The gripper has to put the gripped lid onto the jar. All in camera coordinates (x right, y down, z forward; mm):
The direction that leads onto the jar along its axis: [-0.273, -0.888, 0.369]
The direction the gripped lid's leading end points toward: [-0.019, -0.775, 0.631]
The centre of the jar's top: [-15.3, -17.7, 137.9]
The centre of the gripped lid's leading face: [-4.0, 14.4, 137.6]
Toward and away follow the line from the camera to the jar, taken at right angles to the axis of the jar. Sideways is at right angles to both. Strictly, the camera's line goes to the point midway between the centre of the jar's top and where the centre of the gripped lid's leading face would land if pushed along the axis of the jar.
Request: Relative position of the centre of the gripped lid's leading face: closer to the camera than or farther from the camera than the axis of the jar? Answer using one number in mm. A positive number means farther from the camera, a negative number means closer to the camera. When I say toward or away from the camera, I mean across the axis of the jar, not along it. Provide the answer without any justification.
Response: 12.1
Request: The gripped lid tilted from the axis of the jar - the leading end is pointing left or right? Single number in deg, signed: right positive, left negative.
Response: 13
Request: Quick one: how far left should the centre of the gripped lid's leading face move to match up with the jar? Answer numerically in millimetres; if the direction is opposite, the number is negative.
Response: 2.2
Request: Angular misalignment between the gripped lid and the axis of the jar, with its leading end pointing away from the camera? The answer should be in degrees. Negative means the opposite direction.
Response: 18
